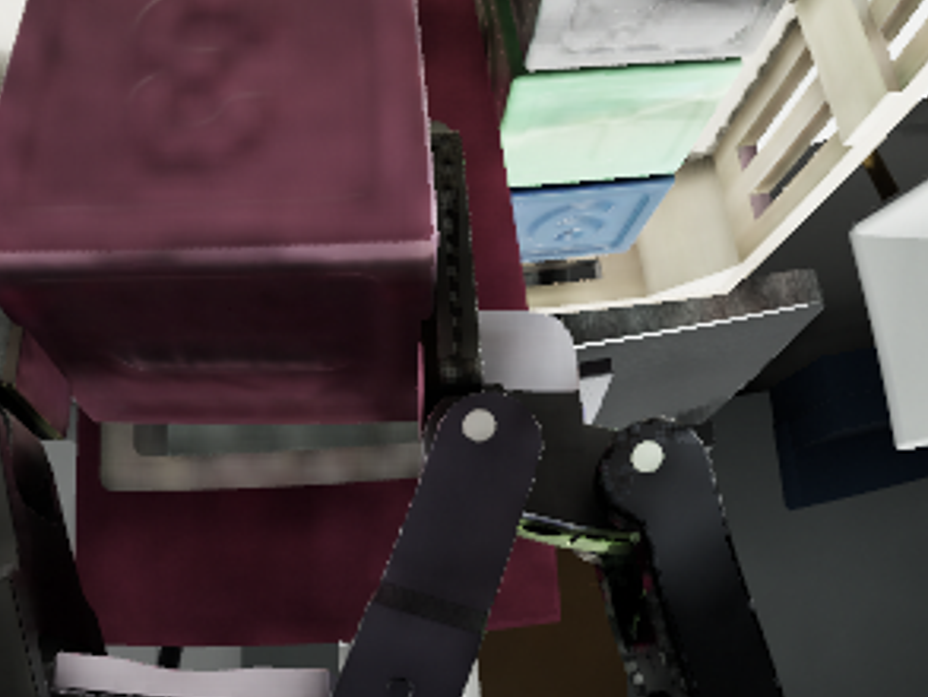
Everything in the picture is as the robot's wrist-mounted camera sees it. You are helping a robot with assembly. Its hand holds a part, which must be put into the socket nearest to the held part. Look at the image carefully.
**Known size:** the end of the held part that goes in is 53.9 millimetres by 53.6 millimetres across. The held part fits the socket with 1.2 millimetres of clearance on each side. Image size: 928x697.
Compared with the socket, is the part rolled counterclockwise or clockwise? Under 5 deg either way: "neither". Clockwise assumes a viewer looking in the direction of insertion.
neither

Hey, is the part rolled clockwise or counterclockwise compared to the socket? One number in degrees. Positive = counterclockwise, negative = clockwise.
-3

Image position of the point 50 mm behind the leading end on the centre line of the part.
x=209, y=87

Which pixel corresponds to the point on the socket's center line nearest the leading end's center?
x=280, y=275

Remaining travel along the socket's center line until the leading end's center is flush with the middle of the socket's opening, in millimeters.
13 mm

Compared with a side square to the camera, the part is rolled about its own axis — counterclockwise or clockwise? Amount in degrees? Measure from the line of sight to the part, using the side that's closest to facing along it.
Clockwise, 16 deg

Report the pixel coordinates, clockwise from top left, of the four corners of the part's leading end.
x=129, y=159, x=410, y=145, x=424, y=424, x=91, y=424

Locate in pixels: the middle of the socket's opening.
x=285, y=298

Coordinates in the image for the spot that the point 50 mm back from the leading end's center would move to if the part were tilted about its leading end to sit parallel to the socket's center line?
x=223, y=141

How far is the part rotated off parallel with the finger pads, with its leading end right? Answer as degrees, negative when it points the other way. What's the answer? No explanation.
0

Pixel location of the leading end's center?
x=261, y=279

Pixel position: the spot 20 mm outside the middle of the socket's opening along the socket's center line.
x=277, y=260

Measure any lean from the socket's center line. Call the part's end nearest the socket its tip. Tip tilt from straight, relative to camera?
10° toward the camera.

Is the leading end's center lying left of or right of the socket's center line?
Left
